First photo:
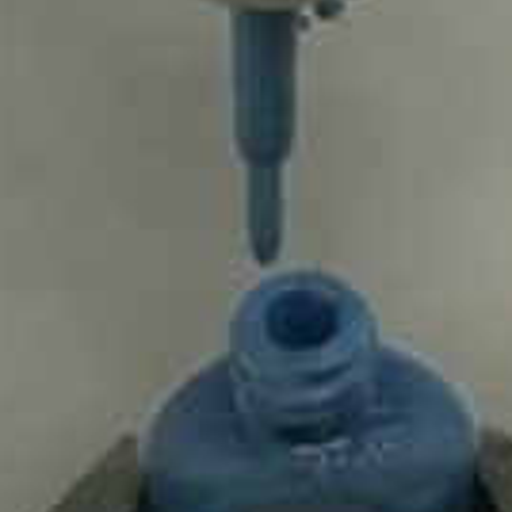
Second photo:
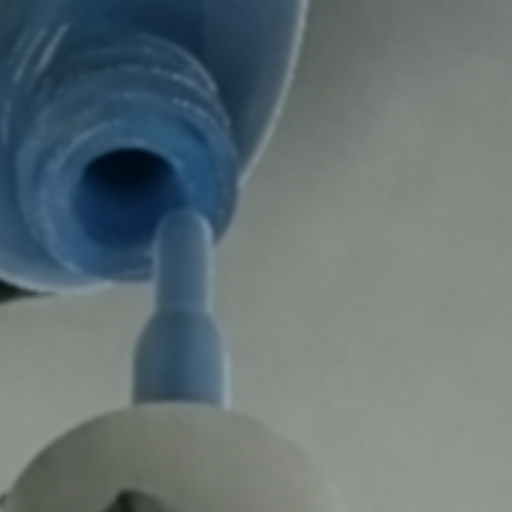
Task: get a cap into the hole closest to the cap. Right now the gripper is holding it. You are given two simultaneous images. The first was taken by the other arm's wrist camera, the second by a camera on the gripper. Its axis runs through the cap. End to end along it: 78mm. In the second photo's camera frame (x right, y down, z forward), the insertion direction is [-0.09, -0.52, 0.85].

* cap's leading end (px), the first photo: [264, 259]
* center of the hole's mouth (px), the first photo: [301, 318]
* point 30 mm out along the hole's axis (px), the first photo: [290, 40]
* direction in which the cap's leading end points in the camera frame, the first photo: [-0.03, 0.54, 0.84]
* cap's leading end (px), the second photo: [184, 219]
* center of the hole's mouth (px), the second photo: [130, 200]
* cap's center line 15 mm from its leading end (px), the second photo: [180, 352]
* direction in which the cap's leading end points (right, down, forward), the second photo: [-0.03, -0.53, 0.85]
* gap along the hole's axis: 5.9 mm
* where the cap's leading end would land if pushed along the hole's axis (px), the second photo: [178, 173]
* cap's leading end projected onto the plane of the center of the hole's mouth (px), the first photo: [268, 304]

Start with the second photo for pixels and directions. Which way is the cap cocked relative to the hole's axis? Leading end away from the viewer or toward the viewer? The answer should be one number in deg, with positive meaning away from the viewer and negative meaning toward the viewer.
0

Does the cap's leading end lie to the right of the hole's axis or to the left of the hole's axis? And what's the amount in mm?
2.9 mm right

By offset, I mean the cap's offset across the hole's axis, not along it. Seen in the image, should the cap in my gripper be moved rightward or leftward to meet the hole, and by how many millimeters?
Leftward, 2.9 mm

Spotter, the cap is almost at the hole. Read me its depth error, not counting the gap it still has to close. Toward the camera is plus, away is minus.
+1.3 mm

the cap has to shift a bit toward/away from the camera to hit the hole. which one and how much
away, 1.3 mm

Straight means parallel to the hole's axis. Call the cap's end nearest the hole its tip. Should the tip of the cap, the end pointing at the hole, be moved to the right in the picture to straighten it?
No

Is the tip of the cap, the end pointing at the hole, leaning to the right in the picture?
Yes

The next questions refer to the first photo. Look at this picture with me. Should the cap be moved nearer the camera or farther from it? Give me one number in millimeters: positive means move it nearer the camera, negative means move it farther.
+1.7 mm

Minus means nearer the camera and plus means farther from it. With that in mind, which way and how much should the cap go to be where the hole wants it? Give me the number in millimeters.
-1.7 mm
